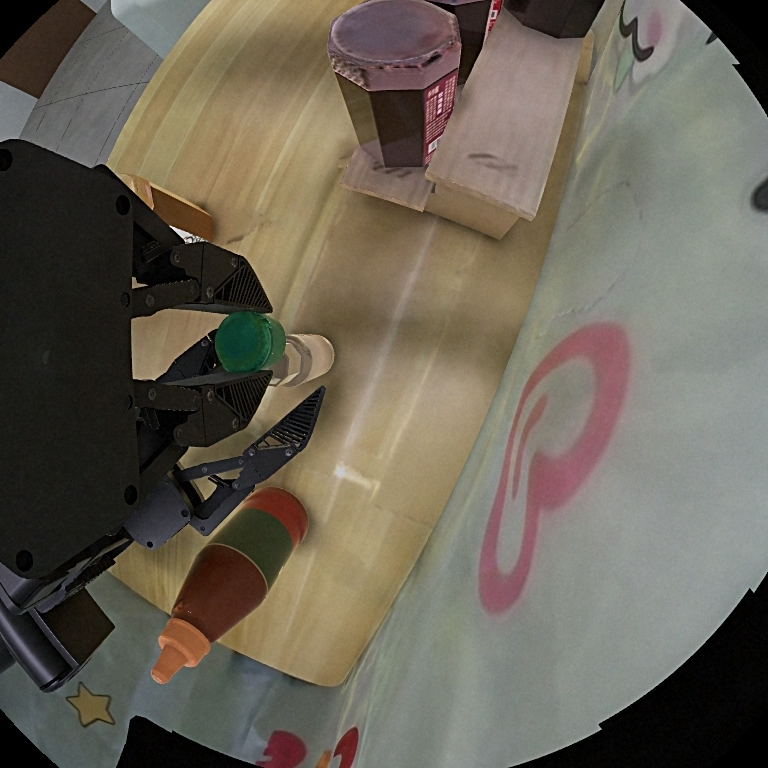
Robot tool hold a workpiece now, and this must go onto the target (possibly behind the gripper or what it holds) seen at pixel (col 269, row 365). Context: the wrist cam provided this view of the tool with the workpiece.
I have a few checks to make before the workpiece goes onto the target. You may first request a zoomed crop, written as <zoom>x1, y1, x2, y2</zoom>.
<zoom>210, 240, 350, 380</zoom>
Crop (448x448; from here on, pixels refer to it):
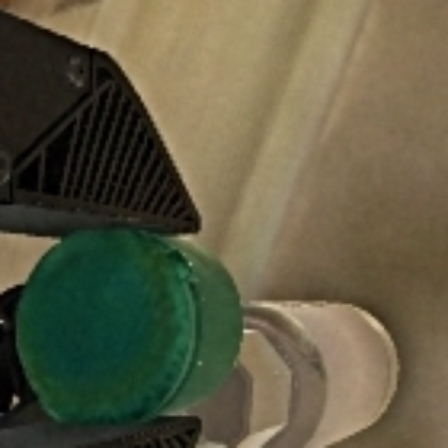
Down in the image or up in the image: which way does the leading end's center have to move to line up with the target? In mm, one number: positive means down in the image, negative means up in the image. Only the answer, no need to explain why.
14.8
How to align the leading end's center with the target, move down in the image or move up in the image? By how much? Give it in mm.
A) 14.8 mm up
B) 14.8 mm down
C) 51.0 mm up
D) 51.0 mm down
B
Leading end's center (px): (163, 325)
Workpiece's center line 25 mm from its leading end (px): (99, 327)
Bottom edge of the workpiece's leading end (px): (174, 413)
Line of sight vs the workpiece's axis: 26 degrees
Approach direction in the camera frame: [0.09, -0.14, 0.99]
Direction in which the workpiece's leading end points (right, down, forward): [0.10, -0.13, 0.99]
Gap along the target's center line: 5.4 mm
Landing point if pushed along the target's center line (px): (175, 324)
